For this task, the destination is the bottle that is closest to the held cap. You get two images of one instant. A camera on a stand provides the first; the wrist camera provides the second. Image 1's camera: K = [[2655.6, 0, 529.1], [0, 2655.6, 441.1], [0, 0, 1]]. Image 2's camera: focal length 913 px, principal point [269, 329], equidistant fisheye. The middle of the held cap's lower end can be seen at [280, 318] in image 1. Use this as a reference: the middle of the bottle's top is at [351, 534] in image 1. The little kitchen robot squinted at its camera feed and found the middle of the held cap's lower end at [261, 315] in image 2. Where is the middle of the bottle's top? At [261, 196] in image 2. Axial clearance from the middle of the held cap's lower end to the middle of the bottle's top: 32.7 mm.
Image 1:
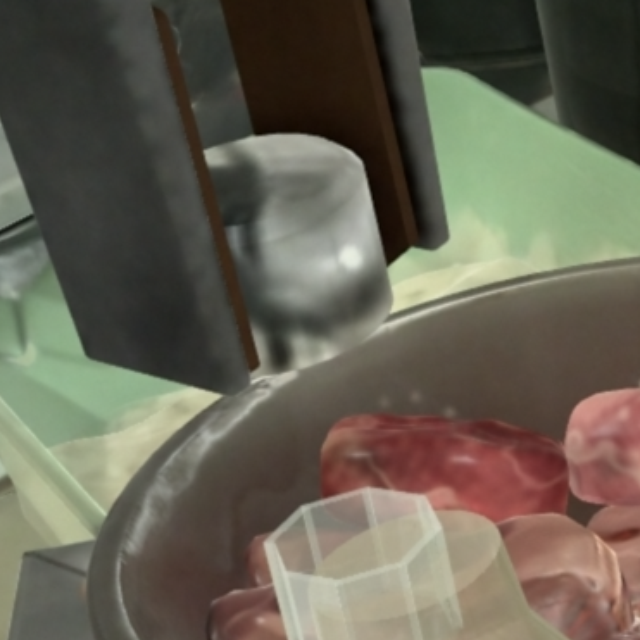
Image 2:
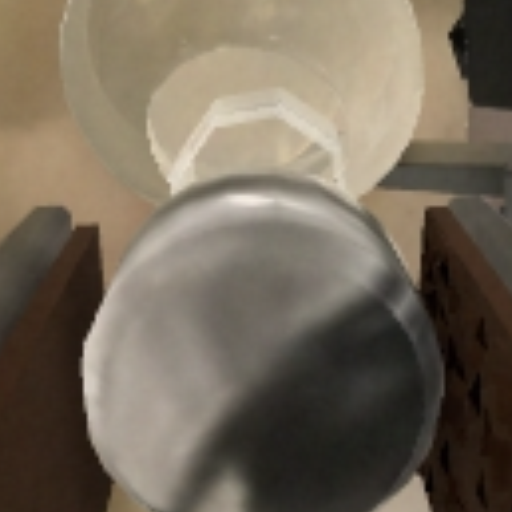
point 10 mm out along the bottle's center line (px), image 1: [336, 471]
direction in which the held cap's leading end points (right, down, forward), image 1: [0.18, 0.85, 0.50]
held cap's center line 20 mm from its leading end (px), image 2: [262, 412]
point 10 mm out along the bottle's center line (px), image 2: [260, 217]
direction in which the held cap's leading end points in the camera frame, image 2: [-0.01, -0.40, 0.92]
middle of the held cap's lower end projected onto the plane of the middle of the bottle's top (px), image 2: [264, 221]
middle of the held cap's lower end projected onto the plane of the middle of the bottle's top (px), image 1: [331, 530]
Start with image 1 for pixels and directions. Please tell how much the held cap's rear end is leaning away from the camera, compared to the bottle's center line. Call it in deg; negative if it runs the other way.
0
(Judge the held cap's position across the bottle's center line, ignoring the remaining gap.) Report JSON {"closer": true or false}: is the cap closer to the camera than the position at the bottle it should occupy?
{"closer": false}
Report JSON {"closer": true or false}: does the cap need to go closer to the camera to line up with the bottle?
{"closer": true}
